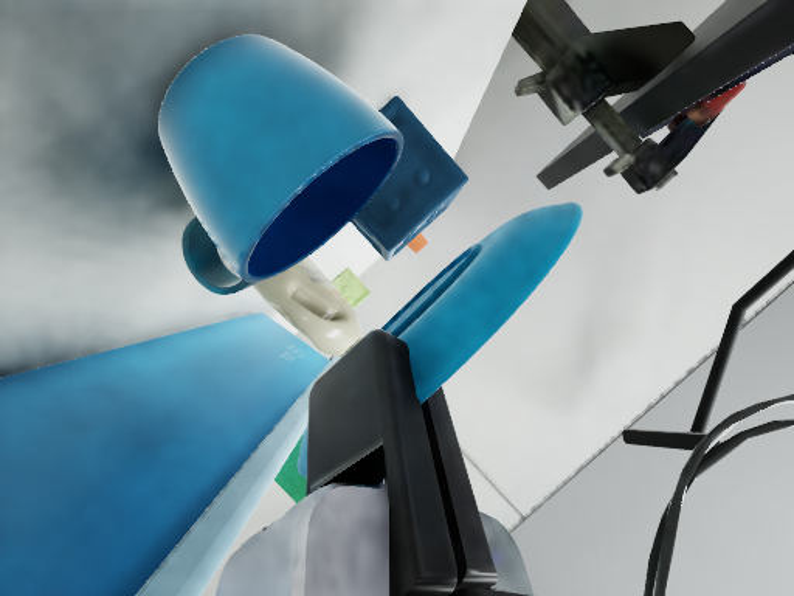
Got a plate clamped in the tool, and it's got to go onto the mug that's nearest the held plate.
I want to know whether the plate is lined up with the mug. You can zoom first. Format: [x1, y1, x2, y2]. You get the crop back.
[110, 80, 510, 480]
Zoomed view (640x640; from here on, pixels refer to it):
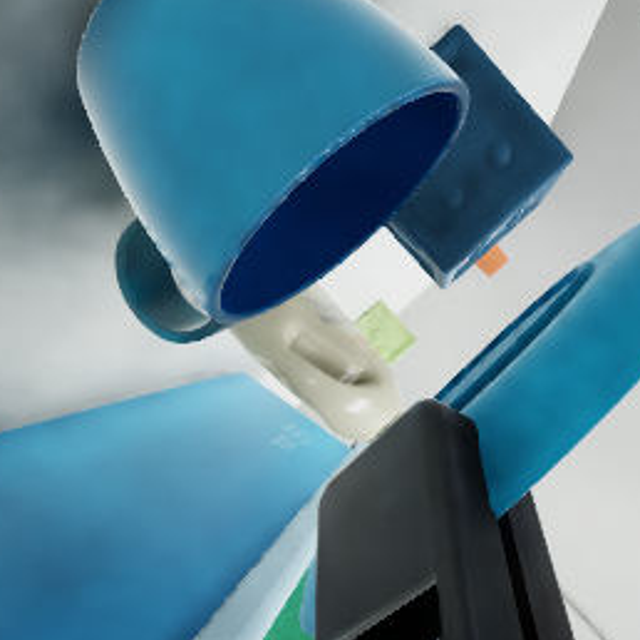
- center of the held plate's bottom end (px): (476, 363)
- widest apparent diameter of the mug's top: 345 px
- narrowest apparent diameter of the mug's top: 94 px
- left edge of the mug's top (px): (226, 326)
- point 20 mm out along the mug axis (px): (425, 297)
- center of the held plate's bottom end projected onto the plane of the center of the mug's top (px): (344, 217)

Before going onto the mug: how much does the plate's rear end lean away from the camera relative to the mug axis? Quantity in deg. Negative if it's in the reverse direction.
-0.9

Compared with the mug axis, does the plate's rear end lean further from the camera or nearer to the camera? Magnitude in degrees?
0.9° nearer

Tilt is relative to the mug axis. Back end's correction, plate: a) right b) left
b

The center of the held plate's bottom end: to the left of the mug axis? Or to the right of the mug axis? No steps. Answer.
left
